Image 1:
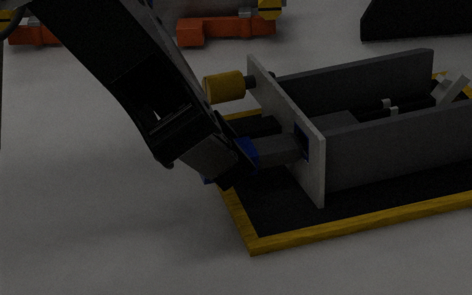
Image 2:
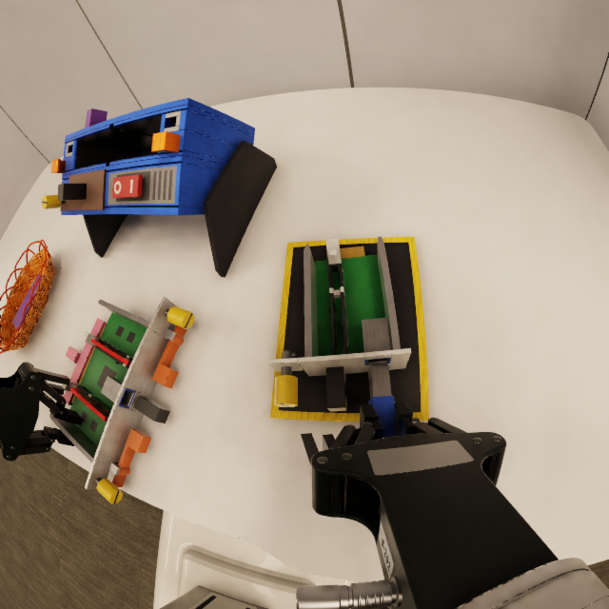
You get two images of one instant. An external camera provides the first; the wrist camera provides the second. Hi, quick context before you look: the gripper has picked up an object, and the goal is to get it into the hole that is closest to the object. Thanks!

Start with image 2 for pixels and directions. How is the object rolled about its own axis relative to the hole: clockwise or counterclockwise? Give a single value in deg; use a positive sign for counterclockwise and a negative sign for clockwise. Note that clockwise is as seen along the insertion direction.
-12
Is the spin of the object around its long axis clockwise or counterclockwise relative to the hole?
clockwise
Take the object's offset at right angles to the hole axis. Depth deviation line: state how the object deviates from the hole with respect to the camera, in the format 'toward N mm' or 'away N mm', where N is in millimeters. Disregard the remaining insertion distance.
away 1.8 mm
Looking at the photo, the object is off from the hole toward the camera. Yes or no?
No
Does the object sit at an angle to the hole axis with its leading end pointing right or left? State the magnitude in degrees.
0°
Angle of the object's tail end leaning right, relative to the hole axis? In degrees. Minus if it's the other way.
0
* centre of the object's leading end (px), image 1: [298, 145]
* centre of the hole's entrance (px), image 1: [301, 142]
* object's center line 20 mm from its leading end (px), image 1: [259, 153]
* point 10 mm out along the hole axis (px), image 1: [281, 146]
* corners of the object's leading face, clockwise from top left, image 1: [295, 131], [304, 147], [302, 159], [293, 144]
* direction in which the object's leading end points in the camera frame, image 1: [0.93, -0.18, 0.31]
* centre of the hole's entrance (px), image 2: [377, 361]
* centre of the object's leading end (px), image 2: [377, 364]
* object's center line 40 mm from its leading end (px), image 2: [382, 424]
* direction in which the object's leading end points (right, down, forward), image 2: [-0.01, -0.87, 0.49]
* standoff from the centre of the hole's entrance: 1.2 mm
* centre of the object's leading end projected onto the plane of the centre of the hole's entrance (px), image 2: [377, 362]
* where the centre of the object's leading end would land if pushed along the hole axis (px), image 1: [300, 145]
